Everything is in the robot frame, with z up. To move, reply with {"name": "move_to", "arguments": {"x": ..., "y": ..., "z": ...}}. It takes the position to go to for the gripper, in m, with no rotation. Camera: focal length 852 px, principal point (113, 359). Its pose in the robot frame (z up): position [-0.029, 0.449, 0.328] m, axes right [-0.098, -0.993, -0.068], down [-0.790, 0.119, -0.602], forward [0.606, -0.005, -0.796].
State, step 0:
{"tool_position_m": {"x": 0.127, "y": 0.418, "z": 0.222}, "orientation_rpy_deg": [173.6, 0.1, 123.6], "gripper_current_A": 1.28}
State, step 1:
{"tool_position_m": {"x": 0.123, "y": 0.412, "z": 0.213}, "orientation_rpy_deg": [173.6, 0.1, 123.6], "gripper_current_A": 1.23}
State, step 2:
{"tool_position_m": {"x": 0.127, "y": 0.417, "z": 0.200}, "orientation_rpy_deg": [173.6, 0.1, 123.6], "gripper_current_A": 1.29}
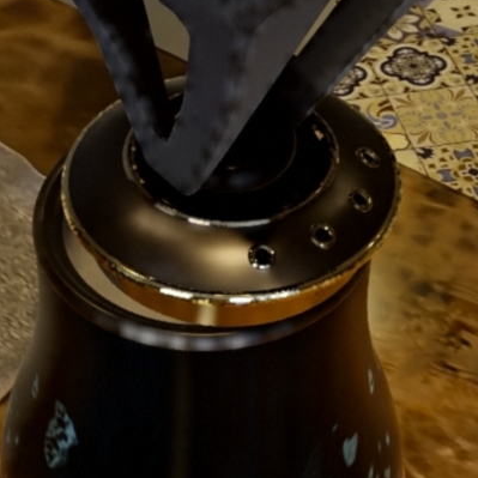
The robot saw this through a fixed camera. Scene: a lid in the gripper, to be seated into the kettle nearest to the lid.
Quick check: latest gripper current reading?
1.29 A
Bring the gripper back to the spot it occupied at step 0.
{"name": "move_to", "arguments": {"x": 0.127, "y": 0.418, "z": 0.222}}
